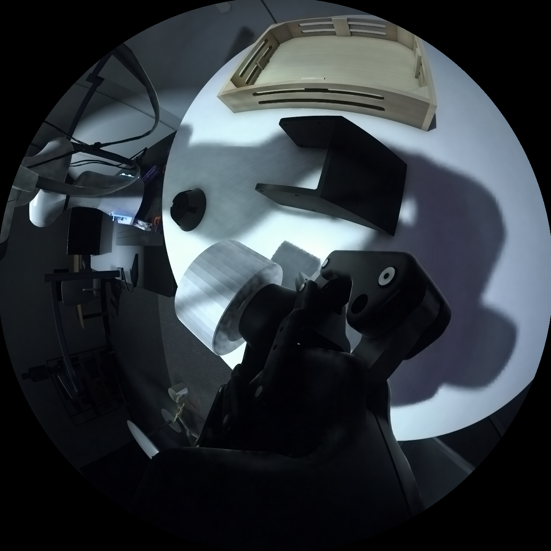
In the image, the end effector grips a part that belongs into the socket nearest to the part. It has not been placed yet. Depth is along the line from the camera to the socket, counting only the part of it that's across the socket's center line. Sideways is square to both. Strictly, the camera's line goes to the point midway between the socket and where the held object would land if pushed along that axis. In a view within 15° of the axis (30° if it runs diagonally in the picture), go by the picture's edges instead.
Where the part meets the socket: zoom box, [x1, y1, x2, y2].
[190, 230, 340, 380]
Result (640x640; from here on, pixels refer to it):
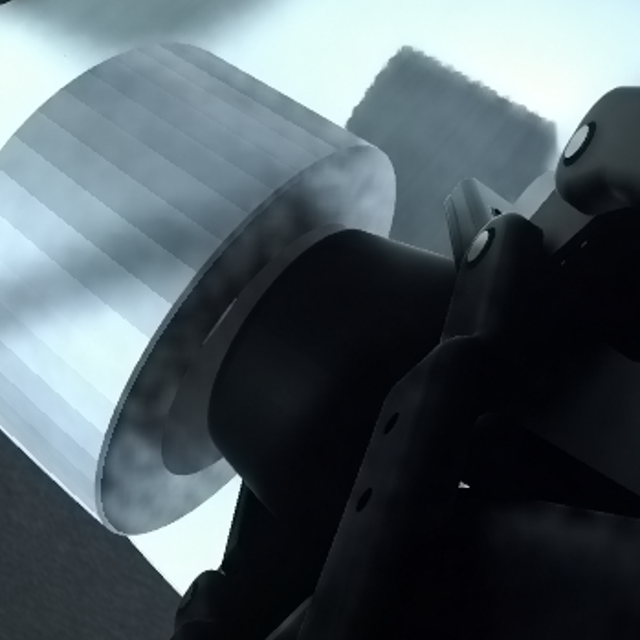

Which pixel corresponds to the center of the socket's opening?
[265, 354]

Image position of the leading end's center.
[291, 340]

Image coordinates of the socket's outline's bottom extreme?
[179, 475]

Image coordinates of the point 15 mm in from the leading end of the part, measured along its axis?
[358, 385]

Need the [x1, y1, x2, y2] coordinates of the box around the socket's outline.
[161, 223, 353, 475]

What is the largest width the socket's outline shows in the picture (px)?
302 px

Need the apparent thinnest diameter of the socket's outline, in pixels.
97 px

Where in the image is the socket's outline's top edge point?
[351, 232]

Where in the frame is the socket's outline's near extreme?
[216, 323]

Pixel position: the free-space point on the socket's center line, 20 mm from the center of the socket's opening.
[350, 413]

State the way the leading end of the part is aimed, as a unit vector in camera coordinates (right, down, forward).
[-0.81, -0.46, 0.36]

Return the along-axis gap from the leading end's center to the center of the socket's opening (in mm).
5 mm

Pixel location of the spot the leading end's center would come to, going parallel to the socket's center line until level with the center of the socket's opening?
[270, 326]

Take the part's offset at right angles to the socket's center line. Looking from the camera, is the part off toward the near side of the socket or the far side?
Near side

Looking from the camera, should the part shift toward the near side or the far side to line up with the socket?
Far side

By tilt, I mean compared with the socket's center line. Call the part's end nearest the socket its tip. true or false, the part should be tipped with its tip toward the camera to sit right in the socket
true

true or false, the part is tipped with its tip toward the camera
false
